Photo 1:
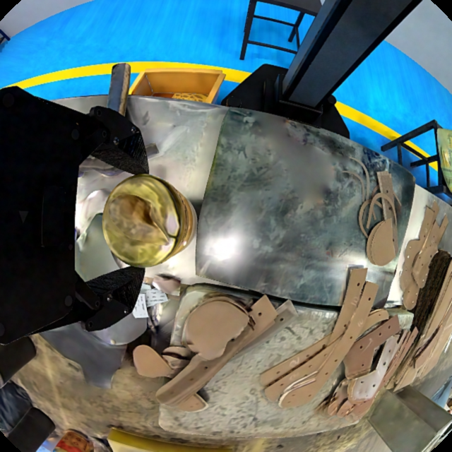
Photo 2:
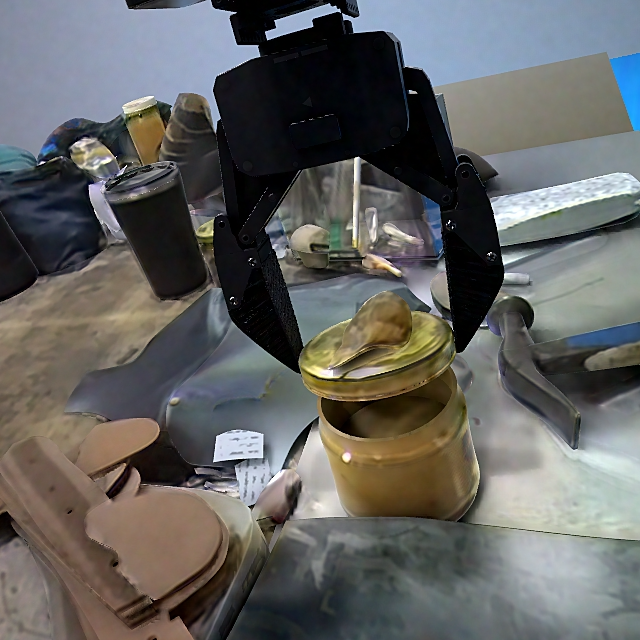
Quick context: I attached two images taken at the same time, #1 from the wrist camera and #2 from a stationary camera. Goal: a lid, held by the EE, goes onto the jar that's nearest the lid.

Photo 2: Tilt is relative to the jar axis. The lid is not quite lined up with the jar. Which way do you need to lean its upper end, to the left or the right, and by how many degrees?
To the left, 2°
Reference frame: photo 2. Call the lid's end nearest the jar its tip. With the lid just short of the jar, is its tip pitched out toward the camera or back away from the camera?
Out toward the camera
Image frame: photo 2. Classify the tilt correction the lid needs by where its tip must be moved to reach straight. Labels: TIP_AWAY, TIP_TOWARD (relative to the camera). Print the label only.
TIP_AWAY
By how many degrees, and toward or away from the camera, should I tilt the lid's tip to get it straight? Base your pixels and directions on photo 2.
9 degrees, away from the camera.
